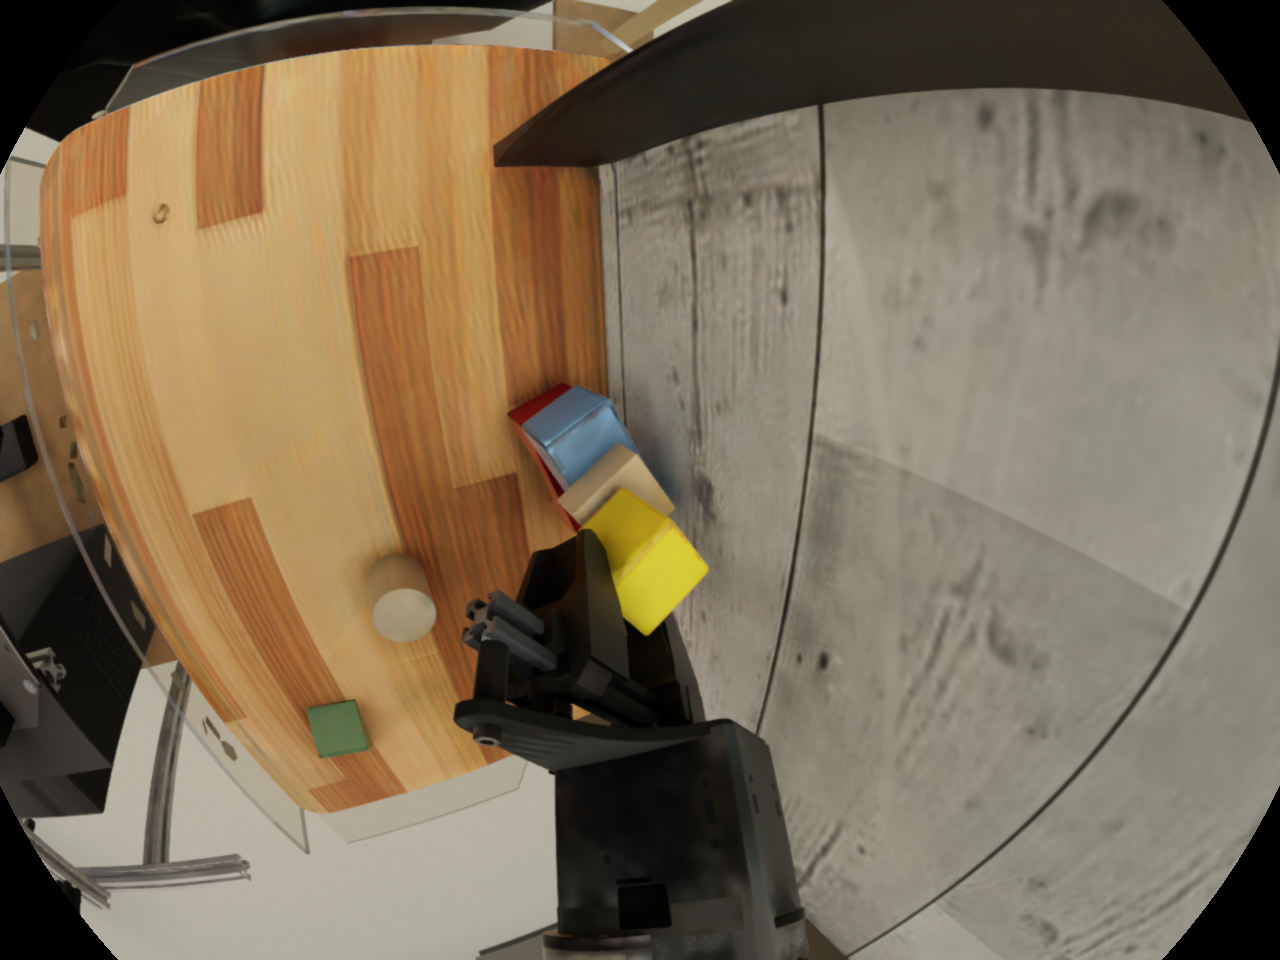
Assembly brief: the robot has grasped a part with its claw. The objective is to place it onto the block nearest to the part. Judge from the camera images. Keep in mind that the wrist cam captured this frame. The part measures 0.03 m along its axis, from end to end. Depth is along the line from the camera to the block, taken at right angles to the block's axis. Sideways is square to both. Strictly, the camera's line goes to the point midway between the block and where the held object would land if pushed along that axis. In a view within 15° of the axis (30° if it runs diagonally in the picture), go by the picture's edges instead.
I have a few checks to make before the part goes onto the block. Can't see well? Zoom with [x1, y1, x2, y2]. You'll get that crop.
[430, 450, 670, 690]
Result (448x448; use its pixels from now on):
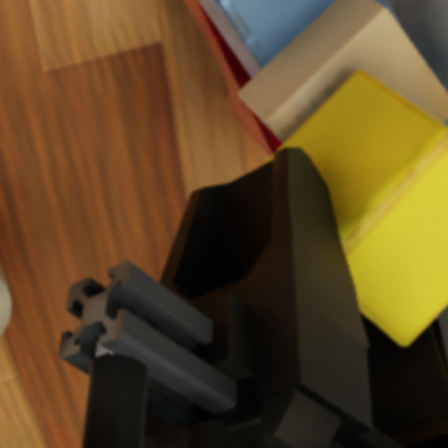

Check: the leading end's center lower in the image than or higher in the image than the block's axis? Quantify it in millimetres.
10.9 mm lower

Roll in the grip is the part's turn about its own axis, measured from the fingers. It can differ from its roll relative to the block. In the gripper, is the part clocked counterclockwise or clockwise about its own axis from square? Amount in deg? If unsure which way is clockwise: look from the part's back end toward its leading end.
1 deg clockwise

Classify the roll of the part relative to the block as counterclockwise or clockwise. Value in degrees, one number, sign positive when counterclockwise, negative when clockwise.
1

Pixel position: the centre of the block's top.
(369, 116)

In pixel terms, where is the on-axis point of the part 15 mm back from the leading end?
(382, 207)

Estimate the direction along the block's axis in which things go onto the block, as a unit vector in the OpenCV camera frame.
[-0.52, -0.36, 0.78]

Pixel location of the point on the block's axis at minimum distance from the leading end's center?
(375, 121)

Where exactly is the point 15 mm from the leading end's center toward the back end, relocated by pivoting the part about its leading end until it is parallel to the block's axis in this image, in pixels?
(381, 209)
